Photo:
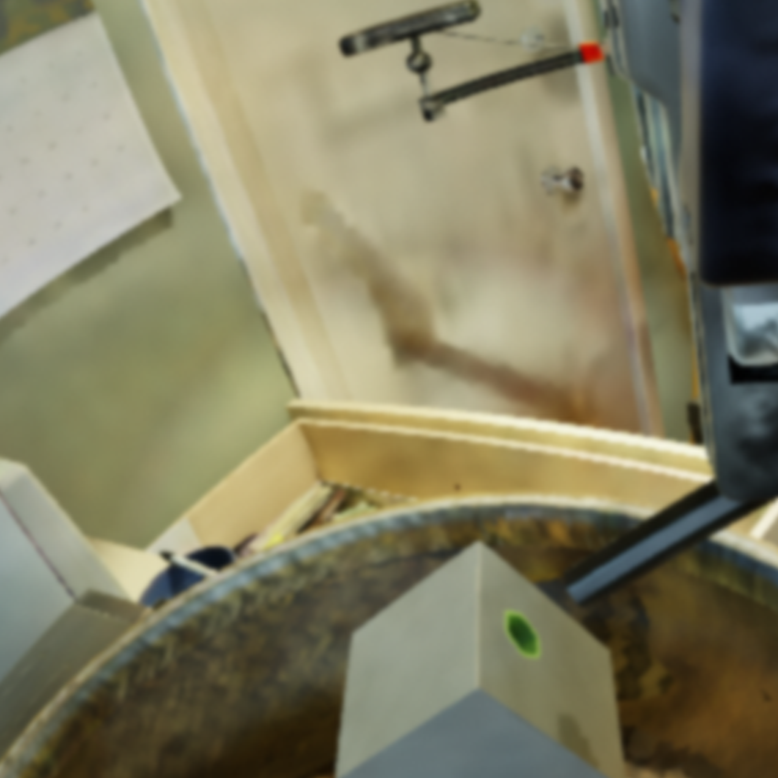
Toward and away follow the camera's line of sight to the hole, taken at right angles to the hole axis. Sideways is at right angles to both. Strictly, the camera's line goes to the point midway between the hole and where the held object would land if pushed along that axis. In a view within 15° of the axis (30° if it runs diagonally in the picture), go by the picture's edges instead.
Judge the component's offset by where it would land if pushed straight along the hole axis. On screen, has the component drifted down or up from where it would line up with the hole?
Up
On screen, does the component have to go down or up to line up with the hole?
Down
